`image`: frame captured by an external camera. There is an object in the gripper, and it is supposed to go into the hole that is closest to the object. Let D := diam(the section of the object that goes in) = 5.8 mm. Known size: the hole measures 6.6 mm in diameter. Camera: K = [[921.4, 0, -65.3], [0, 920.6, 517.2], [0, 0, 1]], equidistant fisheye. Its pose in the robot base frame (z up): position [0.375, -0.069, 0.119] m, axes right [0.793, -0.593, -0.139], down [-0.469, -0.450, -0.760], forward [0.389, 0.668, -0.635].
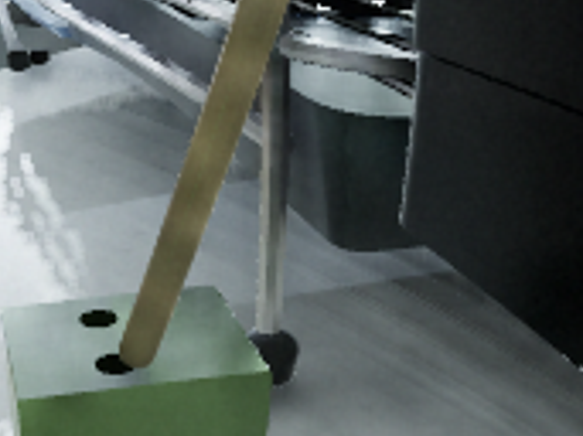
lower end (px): x=133, y=359
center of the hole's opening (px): x=115, y=363
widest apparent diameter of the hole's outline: 42 px
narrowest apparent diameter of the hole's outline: 22 px
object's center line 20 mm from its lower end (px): x=174, y=252
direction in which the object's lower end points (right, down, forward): [-0.15, 0.64, 0.76]
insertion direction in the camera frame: [0.14, 0.76, 0.63]
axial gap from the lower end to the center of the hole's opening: 2 mm
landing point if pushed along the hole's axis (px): x=134, y=370
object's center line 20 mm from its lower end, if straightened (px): x=129, y=239
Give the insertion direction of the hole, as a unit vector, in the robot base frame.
[0.00, 0.00, -1.00]
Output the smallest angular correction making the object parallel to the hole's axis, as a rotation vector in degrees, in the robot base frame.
[-18, -7, 0]
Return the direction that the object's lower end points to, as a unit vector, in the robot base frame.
[-0.12, 0.31, -0.94]
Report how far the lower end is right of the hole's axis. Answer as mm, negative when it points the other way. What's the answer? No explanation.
3
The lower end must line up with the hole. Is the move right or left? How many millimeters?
3 mm left
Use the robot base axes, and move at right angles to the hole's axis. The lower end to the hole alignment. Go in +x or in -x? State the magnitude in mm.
0 mm
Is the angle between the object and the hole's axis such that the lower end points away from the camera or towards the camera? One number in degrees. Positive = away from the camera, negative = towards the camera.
8
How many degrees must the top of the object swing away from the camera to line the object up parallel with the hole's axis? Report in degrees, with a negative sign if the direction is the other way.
8
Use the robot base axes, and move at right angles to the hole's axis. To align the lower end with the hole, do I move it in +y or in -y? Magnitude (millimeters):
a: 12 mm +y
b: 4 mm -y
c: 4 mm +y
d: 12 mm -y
c
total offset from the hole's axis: 4 mm
